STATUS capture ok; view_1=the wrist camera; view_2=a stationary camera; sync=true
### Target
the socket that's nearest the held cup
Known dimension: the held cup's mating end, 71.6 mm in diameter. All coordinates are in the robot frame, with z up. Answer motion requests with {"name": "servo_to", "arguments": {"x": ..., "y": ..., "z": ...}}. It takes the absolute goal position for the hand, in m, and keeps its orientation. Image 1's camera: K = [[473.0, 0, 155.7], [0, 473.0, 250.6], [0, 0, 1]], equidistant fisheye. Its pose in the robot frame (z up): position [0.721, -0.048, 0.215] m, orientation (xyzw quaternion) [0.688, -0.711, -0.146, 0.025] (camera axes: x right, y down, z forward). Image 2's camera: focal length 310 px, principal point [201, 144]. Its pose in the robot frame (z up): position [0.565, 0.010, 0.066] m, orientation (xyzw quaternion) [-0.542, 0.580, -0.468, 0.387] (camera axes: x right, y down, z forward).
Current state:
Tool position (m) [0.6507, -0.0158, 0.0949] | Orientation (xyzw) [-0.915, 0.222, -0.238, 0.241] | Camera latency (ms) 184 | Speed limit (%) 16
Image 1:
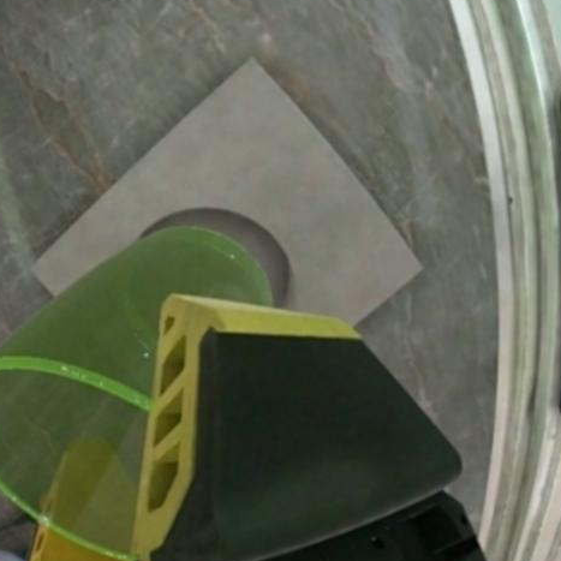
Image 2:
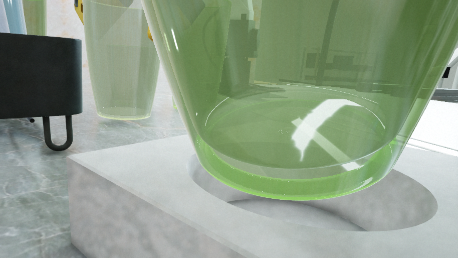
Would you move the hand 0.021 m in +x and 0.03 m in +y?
{"name": "servo_to", "arguments": {"x": 0.6717, "y": 0.0142, "z": 0.0949}}
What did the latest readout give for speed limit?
16%
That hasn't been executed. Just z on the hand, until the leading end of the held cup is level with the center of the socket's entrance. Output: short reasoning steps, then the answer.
Now at [0.6507, -0.0158, 0.0949]
Move by [0.0000, 0.0000, -0.0091]
x: 0.6507 + 0.0000 = 0.6507
y: -0.0158 + 0.0000 = -0.0158
z: 0.0949 - 0.0091 = 0.0858
So: {"name": "servo_to", "arguments": {"x": 0.6507, "y": -0.0158, "z": 0.0858}}
